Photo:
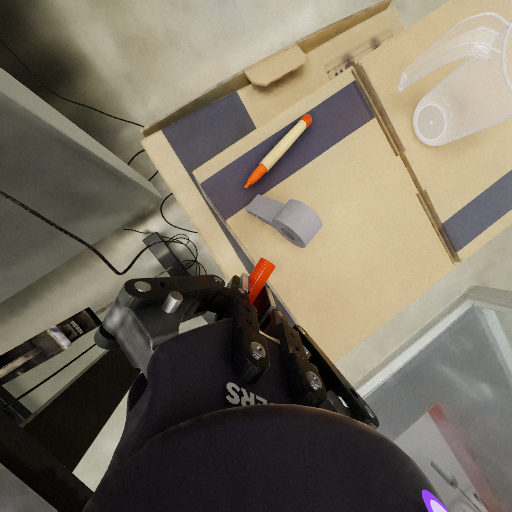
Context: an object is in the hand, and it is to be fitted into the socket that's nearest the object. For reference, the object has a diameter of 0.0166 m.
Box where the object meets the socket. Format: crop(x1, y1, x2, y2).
crop(230, 210, 330, 310)
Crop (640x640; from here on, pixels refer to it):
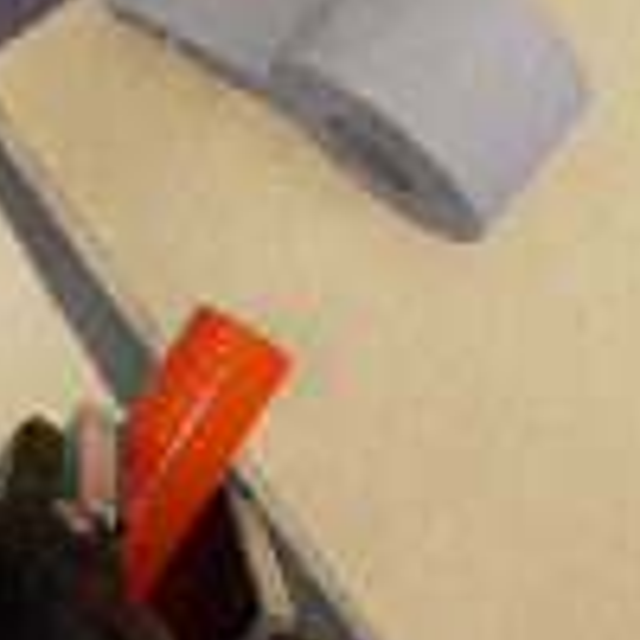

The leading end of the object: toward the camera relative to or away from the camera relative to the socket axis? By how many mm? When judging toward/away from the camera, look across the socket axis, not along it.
Hard to tell from this view: somewhere between 12 mm toward and 4 mm away. I'd look again from closer, or from another side.

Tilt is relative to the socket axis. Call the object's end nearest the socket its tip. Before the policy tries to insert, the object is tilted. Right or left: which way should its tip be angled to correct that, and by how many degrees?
Right, 9 degrees

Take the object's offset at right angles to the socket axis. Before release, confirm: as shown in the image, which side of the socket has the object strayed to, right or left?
Right

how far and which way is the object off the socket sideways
3 mm right

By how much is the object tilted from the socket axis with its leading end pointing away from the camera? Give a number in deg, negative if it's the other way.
2

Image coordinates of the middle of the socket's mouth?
(369, 155)

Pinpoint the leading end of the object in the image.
(245, 331)

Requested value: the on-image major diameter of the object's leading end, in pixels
112 px

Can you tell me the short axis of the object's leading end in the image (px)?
12 px

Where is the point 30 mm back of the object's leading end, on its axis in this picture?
(138, 505)

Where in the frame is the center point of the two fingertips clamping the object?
(135, 502)

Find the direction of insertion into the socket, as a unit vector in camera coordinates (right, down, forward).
[0.65, -0.76, 0.04]

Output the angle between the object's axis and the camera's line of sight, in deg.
84°

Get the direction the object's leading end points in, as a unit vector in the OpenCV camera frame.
[0.53, -0.84, 0.09]

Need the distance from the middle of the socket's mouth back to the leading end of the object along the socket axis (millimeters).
33 mm

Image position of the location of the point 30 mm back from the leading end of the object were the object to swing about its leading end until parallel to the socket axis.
(114, 485)

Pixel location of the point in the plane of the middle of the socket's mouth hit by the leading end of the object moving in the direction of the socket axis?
(387, 166)
